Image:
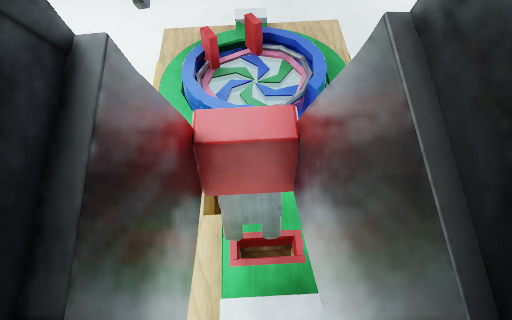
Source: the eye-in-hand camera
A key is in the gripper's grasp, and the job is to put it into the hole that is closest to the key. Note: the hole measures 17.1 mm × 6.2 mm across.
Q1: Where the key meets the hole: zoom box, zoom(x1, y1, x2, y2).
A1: zoom(140, 20, 390, 270)
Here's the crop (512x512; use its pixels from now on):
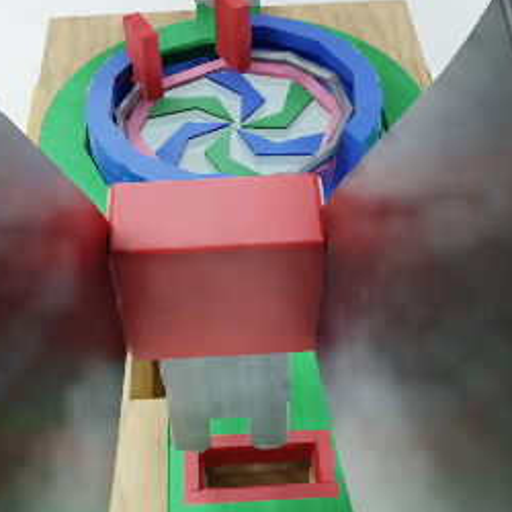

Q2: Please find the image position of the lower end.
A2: [230, 443]

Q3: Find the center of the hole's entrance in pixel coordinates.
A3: [259, 466]

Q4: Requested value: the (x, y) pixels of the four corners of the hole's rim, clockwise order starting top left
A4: [201, 451], [314, 444], [318, 481], [202, 488]

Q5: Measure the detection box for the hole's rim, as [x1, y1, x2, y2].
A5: [201, 444, 318, 488]

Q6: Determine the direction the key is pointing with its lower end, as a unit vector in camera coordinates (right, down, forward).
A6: [0.02, 0.58, 0.81]

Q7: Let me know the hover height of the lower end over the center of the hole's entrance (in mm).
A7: 9

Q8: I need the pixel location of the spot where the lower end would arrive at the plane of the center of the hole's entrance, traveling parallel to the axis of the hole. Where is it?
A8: [233, 475]

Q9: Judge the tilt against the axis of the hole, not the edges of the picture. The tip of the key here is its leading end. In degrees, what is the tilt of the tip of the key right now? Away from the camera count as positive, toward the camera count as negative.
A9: +6.9°

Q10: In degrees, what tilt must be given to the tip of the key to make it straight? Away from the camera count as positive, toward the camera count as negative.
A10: -6.9°

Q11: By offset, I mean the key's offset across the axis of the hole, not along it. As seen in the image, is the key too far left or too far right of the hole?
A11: Too far left

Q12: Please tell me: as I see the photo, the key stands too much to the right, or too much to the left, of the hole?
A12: Too much to the left

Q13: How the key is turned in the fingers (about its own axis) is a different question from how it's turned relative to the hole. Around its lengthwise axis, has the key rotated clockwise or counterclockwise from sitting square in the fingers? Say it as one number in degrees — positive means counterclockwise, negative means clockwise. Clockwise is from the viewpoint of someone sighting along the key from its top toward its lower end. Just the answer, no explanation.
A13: +0.2

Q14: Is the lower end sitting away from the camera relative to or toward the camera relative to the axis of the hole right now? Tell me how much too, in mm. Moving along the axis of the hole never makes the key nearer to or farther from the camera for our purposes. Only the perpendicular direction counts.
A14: 1 mm toward

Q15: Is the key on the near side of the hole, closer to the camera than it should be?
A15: Yes
